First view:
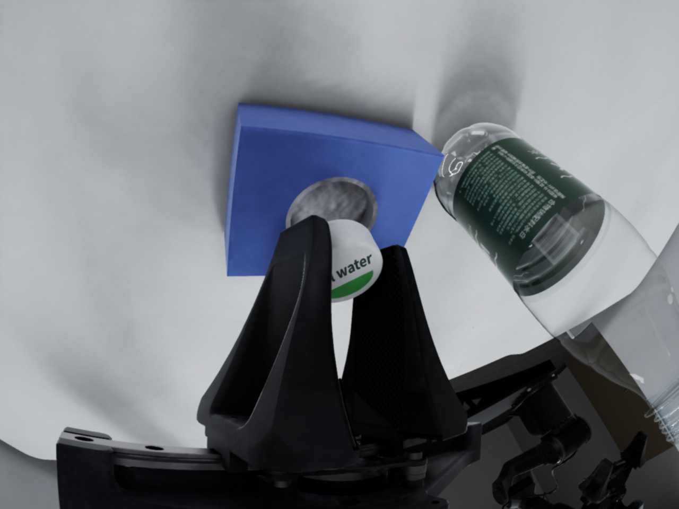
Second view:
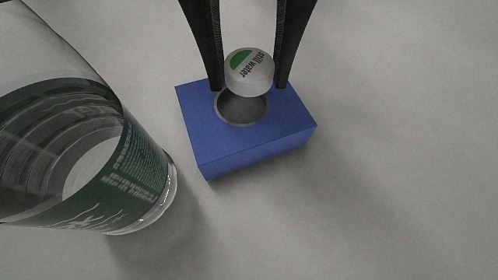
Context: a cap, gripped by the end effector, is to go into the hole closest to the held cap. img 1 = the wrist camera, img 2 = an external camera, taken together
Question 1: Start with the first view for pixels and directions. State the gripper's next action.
Move the cap 5.4 mm to the right. Then push it straight in.
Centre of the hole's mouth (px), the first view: [333, 219]
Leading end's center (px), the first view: [334, 253]
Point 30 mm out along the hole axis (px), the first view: [356, 266]
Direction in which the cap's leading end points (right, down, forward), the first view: [-0.29, -0.65, 0.70]
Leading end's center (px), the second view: [248, 78]
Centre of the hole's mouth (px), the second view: [241, 102]
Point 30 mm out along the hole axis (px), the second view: [241, 71]
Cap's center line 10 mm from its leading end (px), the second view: [249, 66]
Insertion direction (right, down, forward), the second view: [-0.03, 0.47, 0.88]
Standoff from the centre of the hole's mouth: 20.9 mm
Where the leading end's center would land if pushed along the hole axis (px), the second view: [248, 99]
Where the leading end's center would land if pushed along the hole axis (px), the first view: [320, 221]

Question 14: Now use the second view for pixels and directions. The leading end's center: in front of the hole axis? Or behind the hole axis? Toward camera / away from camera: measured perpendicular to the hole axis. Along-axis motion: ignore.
Behind
